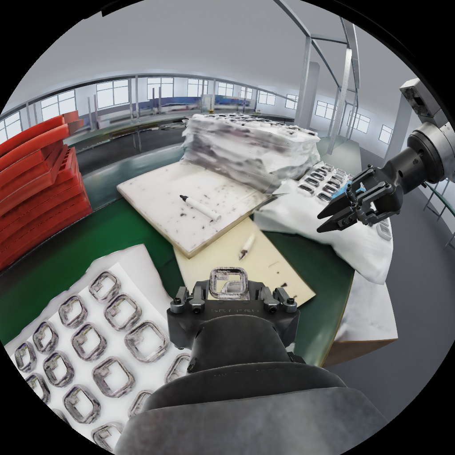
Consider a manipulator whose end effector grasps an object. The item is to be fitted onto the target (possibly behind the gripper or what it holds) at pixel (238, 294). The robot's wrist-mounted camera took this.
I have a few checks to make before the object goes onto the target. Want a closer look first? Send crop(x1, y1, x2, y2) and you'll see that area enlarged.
crop(190, 240, 290, 340)
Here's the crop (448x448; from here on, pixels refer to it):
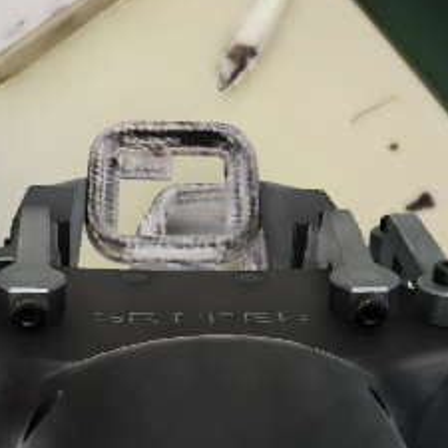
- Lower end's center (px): x=172, y=199
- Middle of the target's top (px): x=215, y=244
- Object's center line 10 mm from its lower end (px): x=173, y=184
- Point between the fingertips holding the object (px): x=172, y=189
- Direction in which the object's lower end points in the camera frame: [-0.04, 0.71, 0.70]
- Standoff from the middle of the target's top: 26.6 mm
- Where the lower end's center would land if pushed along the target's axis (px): x=165, y=240
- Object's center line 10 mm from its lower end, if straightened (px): x=175, y=182
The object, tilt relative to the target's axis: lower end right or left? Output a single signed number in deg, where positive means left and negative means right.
-1
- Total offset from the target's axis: 16.1 mm
